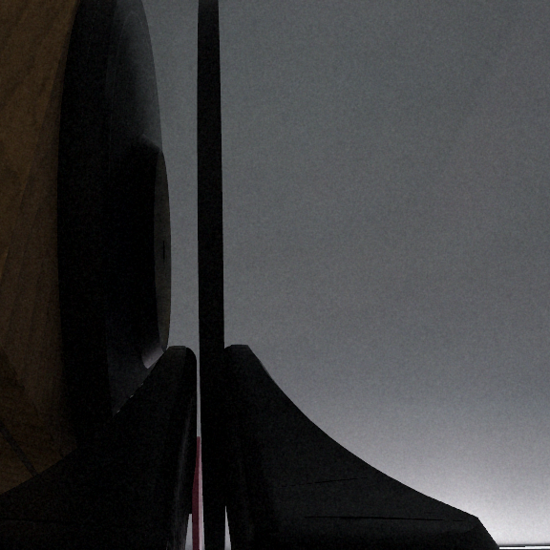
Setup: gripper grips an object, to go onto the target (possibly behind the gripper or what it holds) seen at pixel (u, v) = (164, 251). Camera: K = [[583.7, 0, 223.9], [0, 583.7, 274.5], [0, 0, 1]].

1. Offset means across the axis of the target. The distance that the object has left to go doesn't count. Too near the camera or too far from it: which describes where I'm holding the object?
Too near the camera.
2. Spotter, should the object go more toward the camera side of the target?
No
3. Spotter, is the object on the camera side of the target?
Yes
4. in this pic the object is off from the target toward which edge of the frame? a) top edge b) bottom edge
b
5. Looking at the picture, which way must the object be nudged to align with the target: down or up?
Up
